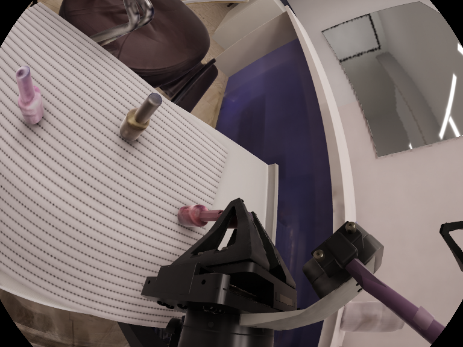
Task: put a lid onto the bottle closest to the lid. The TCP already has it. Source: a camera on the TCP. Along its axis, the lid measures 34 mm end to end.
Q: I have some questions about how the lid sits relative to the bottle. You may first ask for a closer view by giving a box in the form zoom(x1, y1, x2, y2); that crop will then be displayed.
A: zoom(160, 170, 260, 270)
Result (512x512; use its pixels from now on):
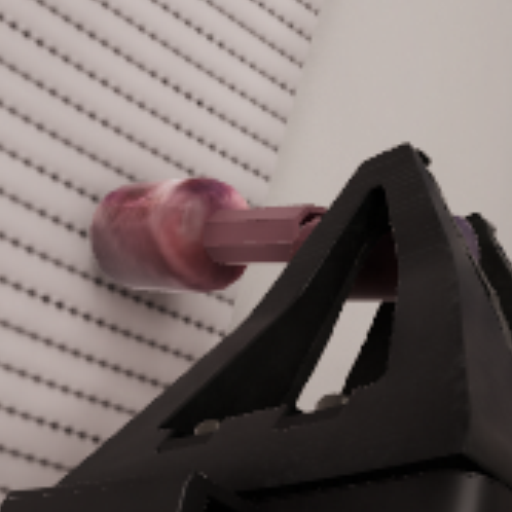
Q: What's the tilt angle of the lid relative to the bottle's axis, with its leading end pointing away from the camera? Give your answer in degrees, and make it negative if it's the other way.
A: -1
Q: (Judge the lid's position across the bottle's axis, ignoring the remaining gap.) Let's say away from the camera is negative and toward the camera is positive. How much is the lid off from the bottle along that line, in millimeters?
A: +3.5 mm
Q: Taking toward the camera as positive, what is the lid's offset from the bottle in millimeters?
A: 3.5 mm
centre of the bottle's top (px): (315, 234)
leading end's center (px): (318, 260)
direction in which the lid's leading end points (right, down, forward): [-0.73, 0.19, 0.66]
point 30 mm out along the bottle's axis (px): (431, 228)
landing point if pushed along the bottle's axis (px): (303, 260)
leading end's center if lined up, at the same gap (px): (330, 233)
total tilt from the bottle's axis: 1 degree
